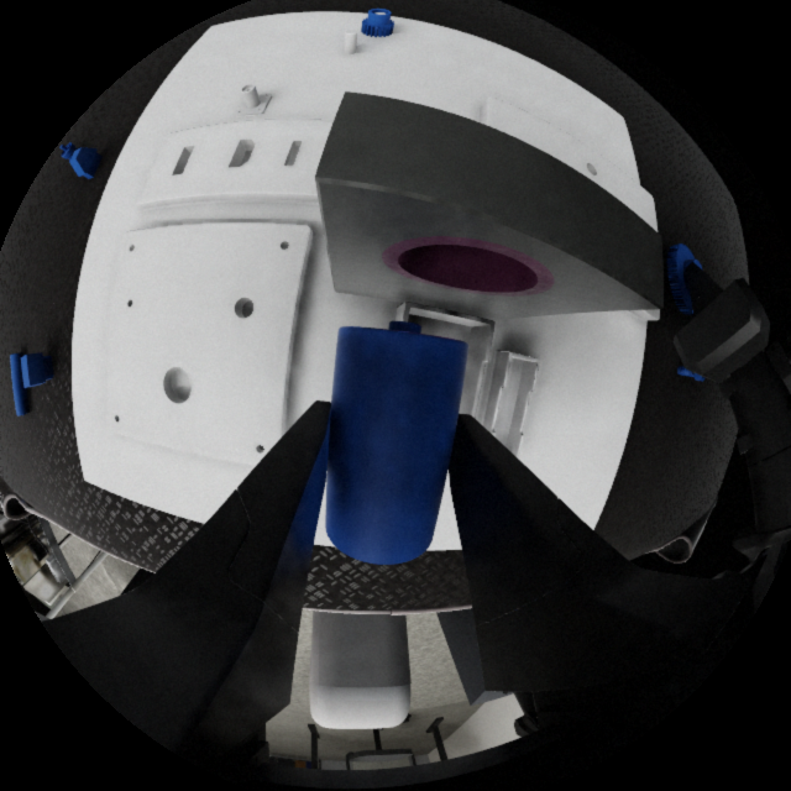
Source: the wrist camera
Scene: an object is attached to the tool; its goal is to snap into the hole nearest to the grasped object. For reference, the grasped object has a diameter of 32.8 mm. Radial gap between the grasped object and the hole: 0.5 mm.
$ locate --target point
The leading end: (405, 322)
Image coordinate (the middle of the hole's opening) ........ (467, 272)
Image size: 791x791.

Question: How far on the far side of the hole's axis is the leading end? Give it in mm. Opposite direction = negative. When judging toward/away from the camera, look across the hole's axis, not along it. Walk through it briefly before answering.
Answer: Leading end at (405, 322), hole at (467, 272)
Gap along the axis ≈ 14.3 mm
Pushed straight in, it lands at (413, 269)
Its miss has a component of 4.7 px away from the camera
Scale that way ≈ 1.14 px/mm
Offset = 4.7 / 1.14 = 4.1 mm
So: 4.1
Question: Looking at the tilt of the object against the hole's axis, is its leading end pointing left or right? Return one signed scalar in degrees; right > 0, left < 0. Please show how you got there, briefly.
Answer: Leading end at (405, 322)
50 mm back along its center line: (382, 501)
If it were straight, that would be at (378, 502)
The difference has a component of 4.1 px right
At about 3.47 px/mm, that's 4.1 / 3.47 = 1.2 mm
Its back end leans asin(1.2 / 50) = 1° that way, so its leading end points left
So: -1
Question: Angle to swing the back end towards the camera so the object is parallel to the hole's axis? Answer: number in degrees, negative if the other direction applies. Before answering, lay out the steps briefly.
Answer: If it were straight, the object would be seen about 84° from end-on
It's seen about 86° from end-on
Its back end leans 86 - 84 = 2° away from the camera, so its leading end points towards the camera
So: 2
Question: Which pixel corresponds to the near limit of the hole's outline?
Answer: (479, 248)
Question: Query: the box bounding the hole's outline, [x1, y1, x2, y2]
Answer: [397, 244, 538, 292]
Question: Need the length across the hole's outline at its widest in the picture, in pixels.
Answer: 141
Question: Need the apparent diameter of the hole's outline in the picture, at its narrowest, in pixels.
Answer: 43
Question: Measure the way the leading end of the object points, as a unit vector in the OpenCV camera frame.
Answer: [0.12, -0.98, -0.18]
